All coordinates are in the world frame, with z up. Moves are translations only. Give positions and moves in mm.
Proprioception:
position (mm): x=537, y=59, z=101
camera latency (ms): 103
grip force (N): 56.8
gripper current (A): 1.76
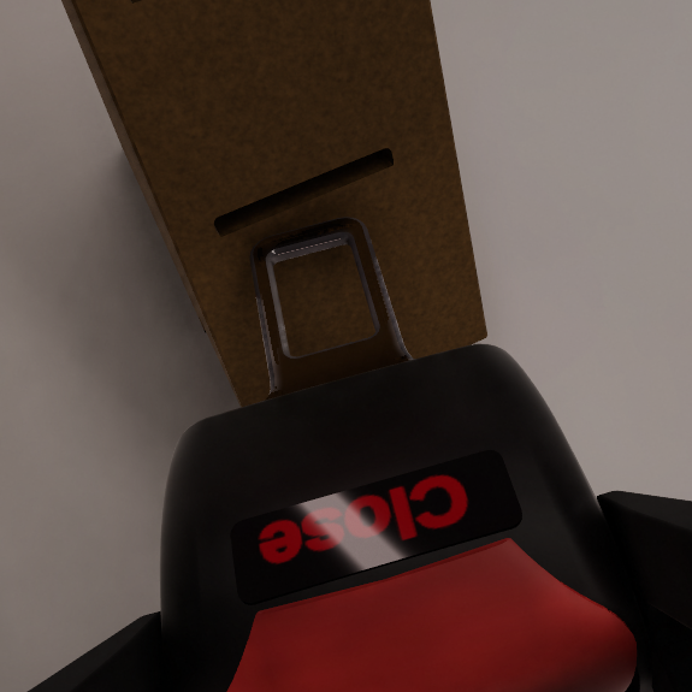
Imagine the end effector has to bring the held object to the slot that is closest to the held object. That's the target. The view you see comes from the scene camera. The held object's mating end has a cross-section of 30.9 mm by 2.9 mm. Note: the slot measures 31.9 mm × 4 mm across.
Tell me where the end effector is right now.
x=537, y=59, z=101
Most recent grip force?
56.8 N
